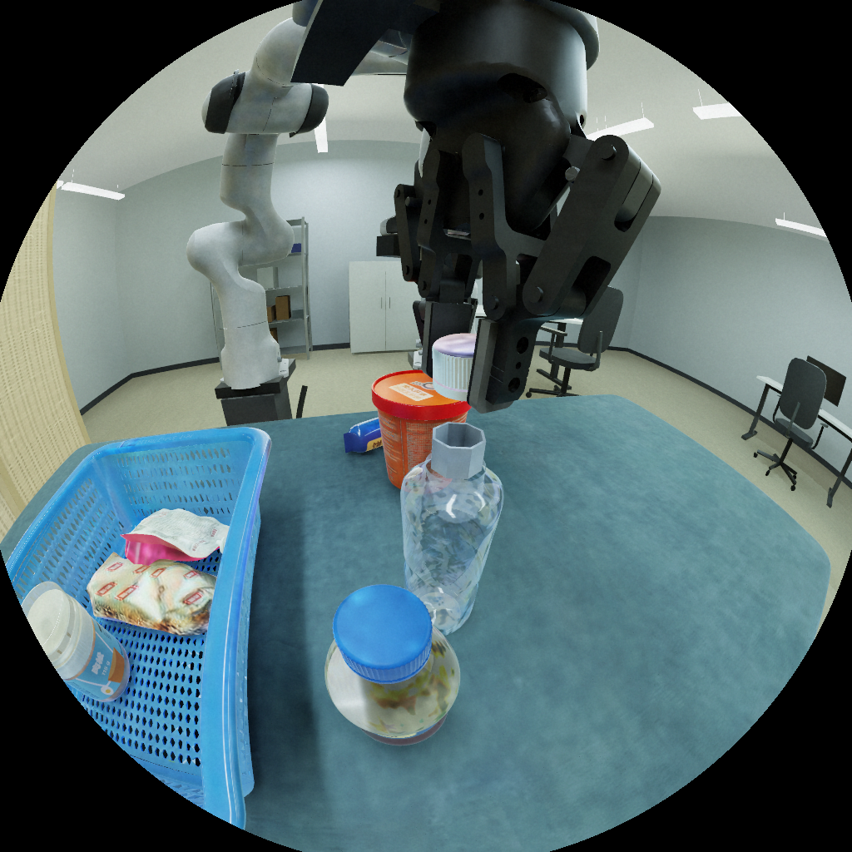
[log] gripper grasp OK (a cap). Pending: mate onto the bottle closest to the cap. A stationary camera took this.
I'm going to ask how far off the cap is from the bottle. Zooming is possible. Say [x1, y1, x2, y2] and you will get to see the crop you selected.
[380, 310, 570, 500]
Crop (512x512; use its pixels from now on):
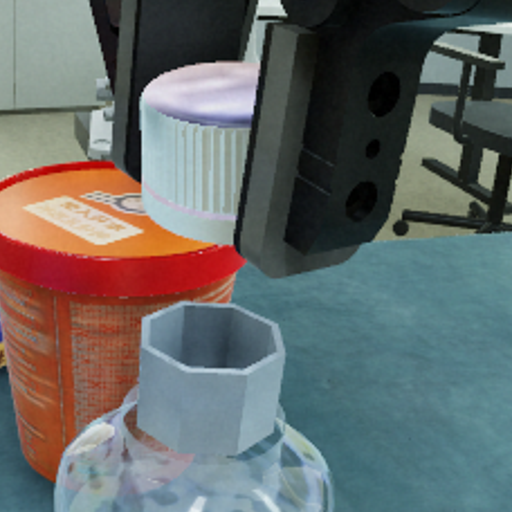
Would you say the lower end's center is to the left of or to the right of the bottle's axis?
right
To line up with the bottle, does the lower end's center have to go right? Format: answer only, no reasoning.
no
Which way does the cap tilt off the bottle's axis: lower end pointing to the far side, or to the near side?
far side
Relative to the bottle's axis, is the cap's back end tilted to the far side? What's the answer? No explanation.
no
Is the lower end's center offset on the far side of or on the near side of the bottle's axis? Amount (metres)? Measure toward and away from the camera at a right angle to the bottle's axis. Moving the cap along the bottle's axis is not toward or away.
far side, 0.0076 m
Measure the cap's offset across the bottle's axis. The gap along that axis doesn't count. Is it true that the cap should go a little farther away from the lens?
No
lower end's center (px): (235, 198)
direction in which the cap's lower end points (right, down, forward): [0.05, 0.81, 0.58]
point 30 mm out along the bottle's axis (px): (227, 173)
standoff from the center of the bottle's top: 0.0231 m
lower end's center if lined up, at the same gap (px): (223, 213)
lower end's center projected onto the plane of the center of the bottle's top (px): (223, 316)
